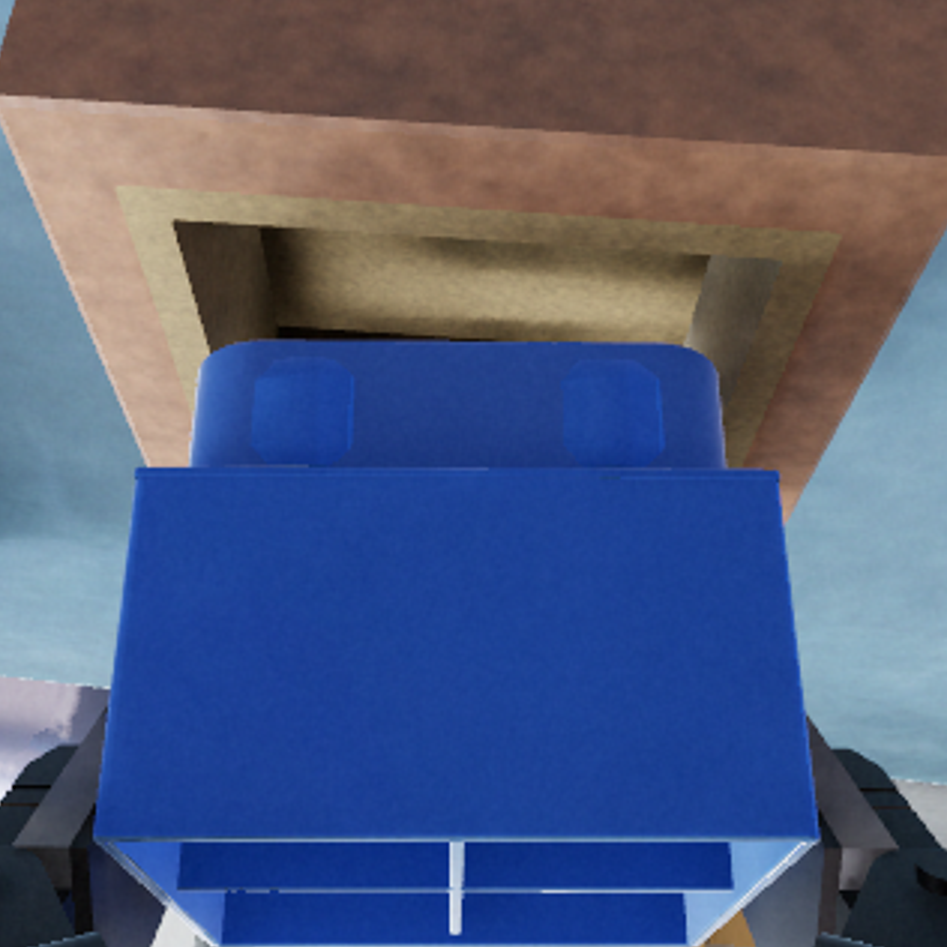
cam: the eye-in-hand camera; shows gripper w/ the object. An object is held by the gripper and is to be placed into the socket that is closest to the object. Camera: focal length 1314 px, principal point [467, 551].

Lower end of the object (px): [457, 469]
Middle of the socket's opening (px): [470, 399]
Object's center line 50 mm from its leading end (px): [456, 867]
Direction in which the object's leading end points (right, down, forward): [0.00, -0.91, 0.42]
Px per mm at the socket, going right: 7.5
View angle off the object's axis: 61°
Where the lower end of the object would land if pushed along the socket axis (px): [464, 382]
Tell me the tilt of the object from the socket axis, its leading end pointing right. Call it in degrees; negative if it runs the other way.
-4
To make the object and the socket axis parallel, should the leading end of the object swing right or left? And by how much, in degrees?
Right, 4°
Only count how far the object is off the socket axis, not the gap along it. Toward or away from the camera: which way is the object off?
Toward the camera
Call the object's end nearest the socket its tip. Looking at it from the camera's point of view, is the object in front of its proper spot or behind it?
front
